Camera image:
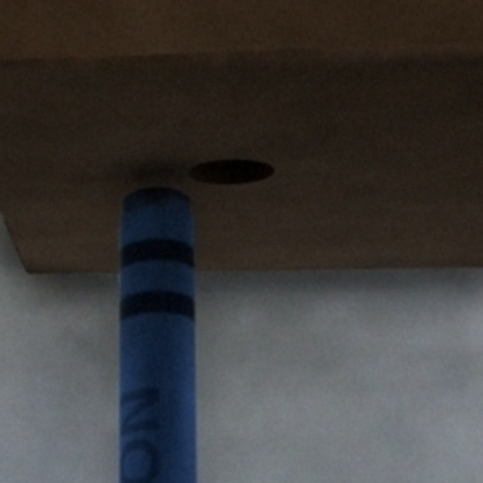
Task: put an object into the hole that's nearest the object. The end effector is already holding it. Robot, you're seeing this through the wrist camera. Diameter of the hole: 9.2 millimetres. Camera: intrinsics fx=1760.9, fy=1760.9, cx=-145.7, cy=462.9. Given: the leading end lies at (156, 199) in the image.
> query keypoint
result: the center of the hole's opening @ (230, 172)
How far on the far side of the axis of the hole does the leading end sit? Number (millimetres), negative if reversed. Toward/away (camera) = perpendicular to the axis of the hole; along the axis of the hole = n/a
0.0
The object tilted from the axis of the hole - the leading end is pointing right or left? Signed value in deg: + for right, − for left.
-1
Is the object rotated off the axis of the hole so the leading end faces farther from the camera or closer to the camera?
Farther
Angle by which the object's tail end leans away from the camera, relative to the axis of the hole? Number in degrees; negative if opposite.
-10
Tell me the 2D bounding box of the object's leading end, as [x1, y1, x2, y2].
[121, 184, 191, 214]
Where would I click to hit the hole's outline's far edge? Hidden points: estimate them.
(229, 184)
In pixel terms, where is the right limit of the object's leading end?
(191, 198)
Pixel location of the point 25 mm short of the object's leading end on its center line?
(157, 422)
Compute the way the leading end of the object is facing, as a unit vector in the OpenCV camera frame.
[0.04, -0.96, 0.29]
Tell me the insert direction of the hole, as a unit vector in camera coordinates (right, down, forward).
[0.03, -0.99, 0.12]
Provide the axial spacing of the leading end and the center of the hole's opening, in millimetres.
2.8 mm
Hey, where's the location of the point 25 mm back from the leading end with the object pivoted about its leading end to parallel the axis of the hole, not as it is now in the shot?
(153, 432)
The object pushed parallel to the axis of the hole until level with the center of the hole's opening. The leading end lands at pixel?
(156, 173)
